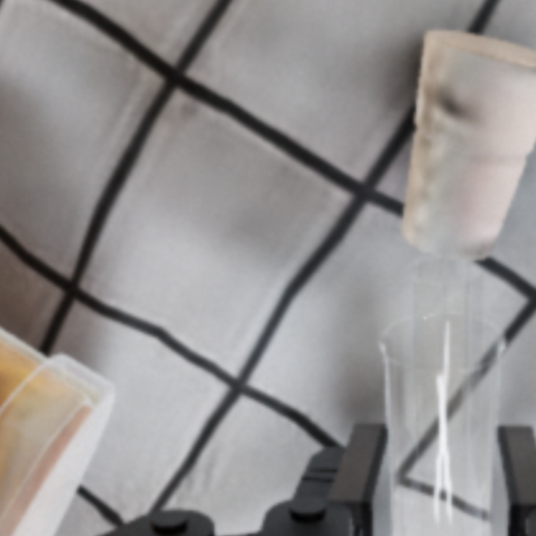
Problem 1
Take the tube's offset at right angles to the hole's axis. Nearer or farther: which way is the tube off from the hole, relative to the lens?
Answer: Nearer
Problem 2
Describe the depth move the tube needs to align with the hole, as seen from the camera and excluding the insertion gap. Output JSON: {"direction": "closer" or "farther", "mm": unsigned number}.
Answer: {"direction": "farther", "mm": 2.8}
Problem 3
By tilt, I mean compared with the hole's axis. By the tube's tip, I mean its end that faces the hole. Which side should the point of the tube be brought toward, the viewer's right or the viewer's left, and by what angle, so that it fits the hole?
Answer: The viewer's right, 13°
